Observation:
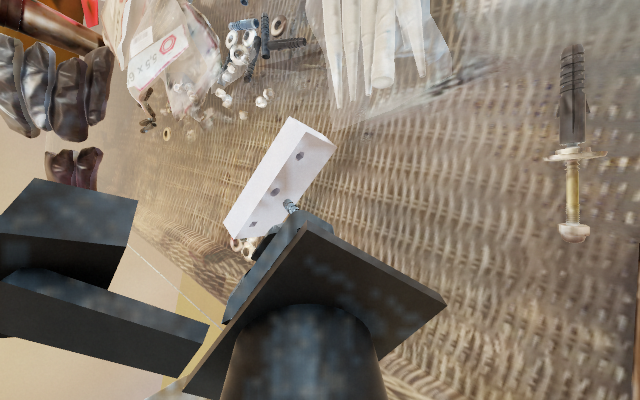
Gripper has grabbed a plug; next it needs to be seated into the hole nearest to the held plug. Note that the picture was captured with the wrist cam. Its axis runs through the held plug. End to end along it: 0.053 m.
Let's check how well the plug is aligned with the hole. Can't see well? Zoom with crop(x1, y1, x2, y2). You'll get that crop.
crop(230, 130, 330, 230)
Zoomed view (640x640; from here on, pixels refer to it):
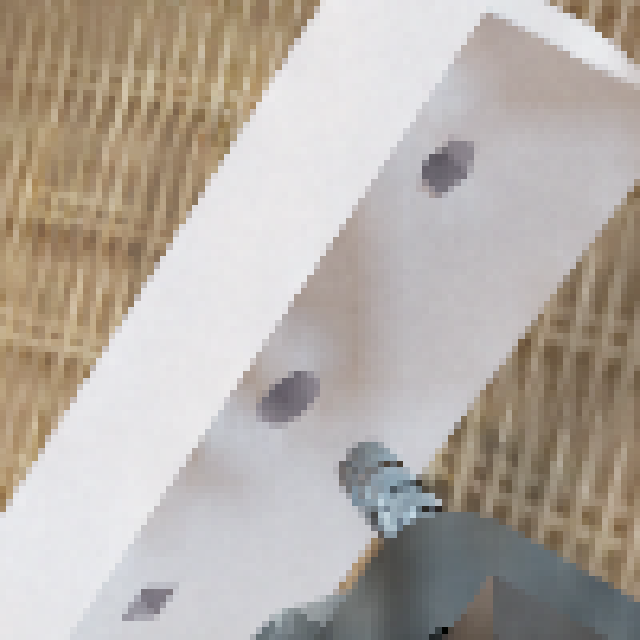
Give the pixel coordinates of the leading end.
[357, 458]
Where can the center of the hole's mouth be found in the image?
[288, 399]
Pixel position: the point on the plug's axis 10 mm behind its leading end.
[397, 507]
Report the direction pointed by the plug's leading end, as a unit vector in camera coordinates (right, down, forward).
[-0.60, -0.65, 0.47]
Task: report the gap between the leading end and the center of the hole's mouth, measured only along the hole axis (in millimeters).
14
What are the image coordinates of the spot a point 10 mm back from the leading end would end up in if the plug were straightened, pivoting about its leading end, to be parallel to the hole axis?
[399, 508]
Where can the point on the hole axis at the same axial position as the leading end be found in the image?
[345, 466]
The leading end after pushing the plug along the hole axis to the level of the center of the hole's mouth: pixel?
[301, 391]
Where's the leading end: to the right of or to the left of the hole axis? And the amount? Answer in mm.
2 mm right
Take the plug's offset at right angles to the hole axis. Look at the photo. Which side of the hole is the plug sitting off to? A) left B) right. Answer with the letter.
B
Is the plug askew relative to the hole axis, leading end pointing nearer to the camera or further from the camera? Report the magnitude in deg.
3° further
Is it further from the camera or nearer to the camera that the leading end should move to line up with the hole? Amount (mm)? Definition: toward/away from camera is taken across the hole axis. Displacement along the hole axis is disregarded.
1 mm nearer
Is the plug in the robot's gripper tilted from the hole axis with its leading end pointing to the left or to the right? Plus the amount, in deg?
0°
